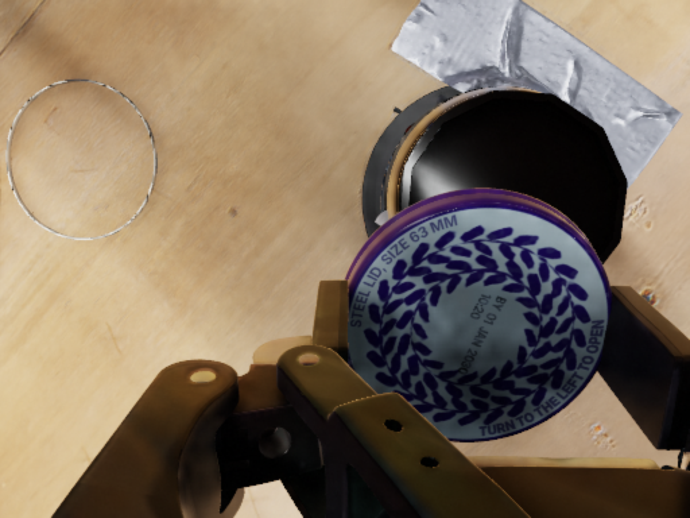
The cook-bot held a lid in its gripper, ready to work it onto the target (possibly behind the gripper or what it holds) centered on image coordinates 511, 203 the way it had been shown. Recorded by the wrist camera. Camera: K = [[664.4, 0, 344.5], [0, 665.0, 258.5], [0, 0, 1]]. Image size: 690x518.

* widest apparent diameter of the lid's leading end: 271 px
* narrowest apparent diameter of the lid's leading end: 236 px
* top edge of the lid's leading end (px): [481, 187]
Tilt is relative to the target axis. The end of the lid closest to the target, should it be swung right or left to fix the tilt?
It should be swung right.
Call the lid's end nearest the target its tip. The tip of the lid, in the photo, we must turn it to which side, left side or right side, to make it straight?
right
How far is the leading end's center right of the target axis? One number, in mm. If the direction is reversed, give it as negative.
-10.7
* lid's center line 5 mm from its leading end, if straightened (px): [472, 320]
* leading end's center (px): [470, 316]
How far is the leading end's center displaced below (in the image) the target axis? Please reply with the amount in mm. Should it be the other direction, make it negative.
+28.1
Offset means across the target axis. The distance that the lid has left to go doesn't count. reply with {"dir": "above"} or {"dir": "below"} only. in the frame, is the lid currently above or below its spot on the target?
{"dir": "below"}
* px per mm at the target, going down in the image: 3.8
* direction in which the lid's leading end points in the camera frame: [0.00, -0.38, 0.93]
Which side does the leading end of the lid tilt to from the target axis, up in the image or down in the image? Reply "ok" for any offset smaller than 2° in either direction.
up
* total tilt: 18.0°
